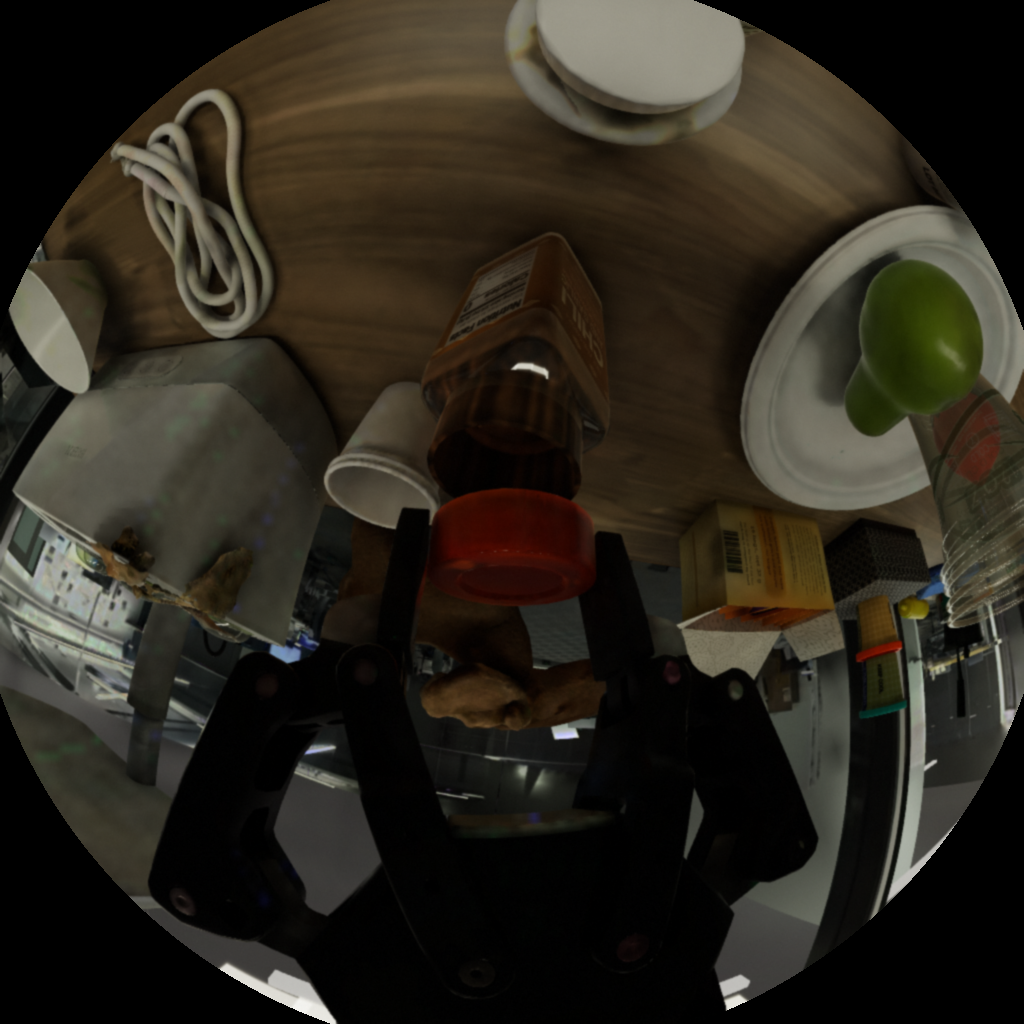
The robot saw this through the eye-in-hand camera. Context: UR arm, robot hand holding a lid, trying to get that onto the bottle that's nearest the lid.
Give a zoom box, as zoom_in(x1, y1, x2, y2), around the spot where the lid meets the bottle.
zoom_in(350, 340, 670, 660)
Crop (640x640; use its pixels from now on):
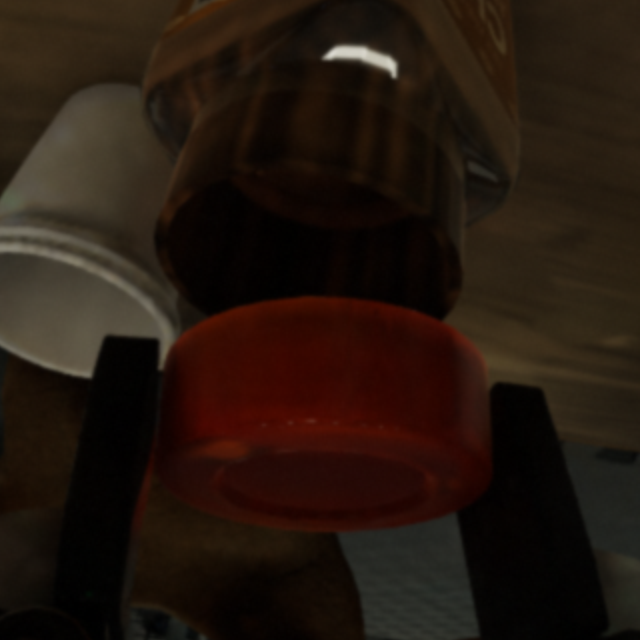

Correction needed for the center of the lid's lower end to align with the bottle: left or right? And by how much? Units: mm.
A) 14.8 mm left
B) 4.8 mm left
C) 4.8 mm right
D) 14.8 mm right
B

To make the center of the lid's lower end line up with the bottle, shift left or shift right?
left

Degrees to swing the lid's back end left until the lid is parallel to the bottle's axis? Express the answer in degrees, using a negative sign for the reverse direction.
+7

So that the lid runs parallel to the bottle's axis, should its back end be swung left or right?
left

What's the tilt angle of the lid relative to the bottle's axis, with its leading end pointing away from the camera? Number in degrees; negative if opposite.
-1

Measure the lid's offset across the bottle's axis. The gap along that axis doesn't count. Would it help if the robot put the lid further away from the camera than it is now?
No

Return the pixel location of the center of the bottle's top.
(305, 271)

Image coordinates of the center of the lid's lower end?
(325, 384)

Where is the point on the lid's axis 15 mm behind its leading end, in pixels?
(323, 488)

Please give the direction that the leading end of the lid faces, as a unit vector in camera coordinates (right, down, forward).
[0.02, -0.87, 0.49]

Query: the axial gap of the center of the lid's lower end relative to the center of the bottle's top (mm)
4.7 mm

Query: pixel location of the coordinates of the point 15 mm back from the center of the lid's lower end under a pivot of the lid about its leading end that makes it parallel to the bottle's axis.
(310, 486)

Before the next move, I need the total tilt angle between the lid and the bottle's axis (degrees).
7°
